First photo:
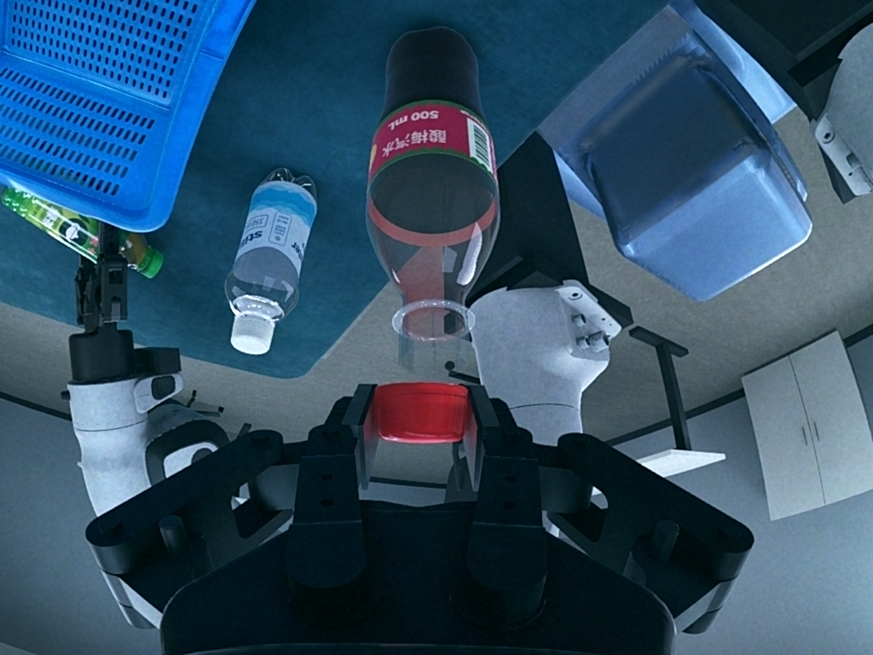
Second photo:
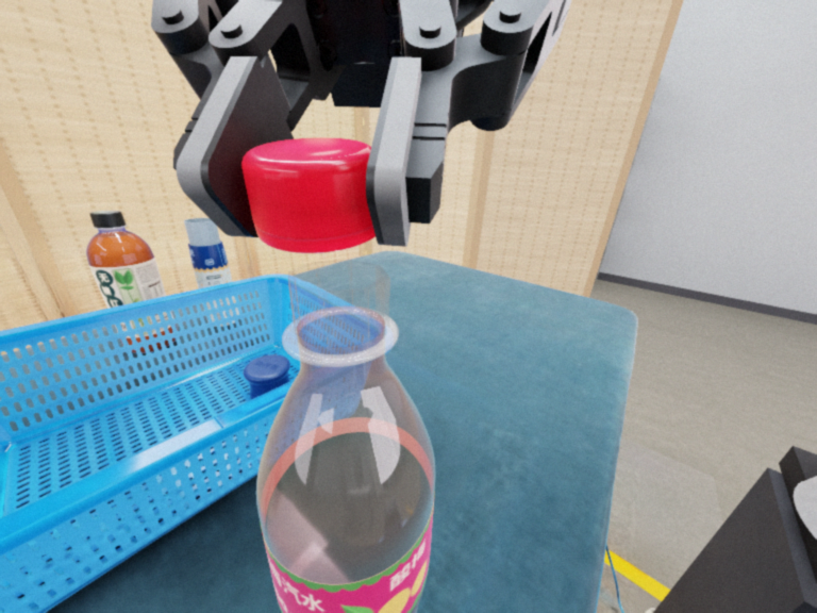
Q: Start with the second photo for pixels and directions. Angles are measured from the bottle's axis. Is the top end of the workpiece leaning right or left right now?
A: Left
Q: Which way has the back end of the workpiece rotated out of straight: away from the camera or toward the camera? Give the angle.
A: Toward the camera, 12°
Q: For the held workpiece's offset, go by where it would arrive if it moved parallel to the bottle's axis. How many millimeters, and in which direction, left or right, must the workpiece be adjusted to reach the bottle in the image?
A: 2.9 mm, right
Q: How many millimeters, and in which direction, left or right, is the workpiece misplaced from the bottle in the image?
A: 2.9 mm, left
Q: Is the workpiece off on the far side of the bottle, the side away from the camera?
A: Yes
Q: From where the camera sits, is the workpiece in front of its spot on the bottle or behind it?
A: behind
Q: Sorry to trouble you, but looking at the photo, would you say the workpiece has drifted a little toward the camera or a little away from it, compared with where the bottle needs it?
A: away
